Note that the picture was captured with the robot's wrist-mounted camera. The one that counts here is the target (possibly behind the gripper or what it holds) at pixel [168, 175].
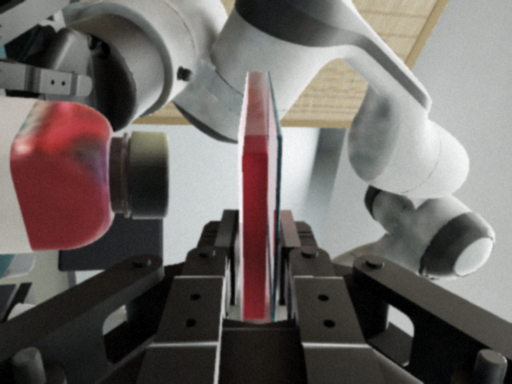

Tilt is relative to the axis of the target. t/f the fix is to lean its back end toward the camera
false
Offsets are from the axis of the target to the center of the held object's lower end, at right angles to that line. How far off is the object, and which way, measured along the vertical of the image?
1.7 mm toward the bottom
